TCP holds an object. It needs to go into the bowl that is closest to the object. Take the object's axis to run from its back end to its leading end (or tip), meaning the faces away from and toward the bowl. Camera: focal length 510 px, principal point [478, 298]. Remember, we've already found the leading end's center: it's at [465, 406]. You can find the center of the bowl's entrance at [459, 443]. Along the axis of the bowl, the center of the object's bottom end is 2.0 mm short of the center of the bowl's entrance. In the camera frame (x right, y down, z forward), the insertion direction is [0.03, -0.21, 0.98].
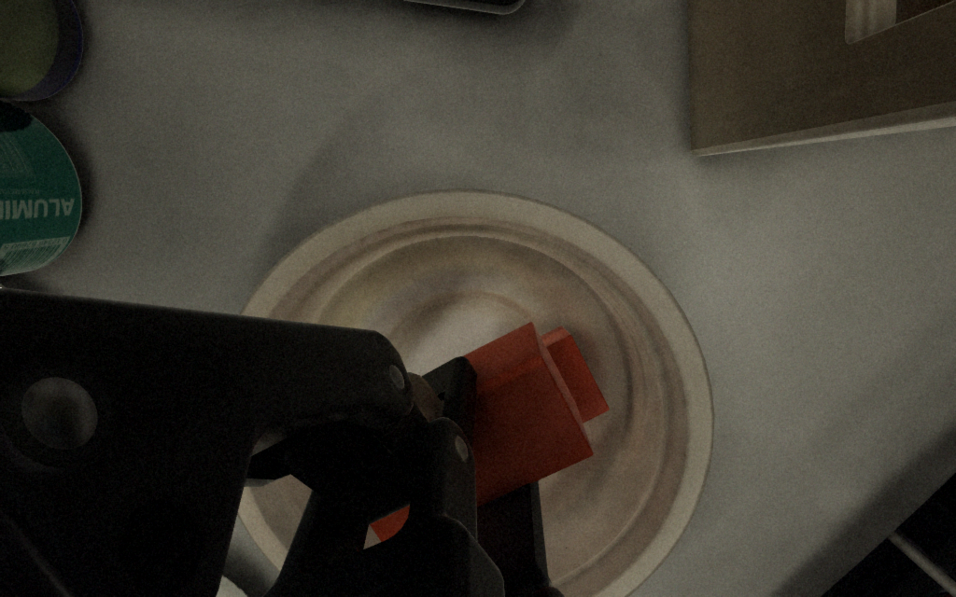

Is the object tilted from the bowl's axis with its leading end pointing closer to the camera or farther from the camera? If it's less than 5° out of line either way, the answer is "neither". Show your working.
If it were straight, the object would be seen about 24° from end-on
It's seen about 25° from end-on
Its back end leans 25 - 24 = 1° farther from the camera, so its leading end points closer to the camera
Answer: neither
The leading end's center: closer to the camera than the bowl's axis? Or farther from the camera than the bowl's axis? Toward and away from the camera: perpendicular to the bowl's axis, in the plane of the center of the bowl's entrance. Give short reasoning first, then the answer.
Leading end at [465, 406], bowl at [459, 443]
Gap along the axis ≈ 2.0 mm
Pushed straight in, it lands at [466, 403]
Its miss has a component of 40.9 px closer to the camera
Scale that way ≈ 3.0 px/mm
Offset = 40.9 / 3.0 = 13.6 mm
Answer: closer
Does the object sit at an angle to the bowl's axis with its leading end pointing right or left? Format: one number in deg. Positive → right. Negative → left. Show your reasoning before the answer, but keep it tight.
Leading end at [465, 406]
10 mm back along its center line: [463, 421]
If it were straight, that would be at [464, 421]
The difference has a component of 0.2 px left
At about 3.55 px/mm, that's 0.2 / 3.55 = 0.1 mm
Its back end leans asin(0.1 / 10) = 1° that way, so its leading end points right
Answer: 1
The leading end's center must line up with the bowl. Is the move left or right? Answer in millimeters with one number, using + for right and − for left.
-0.4
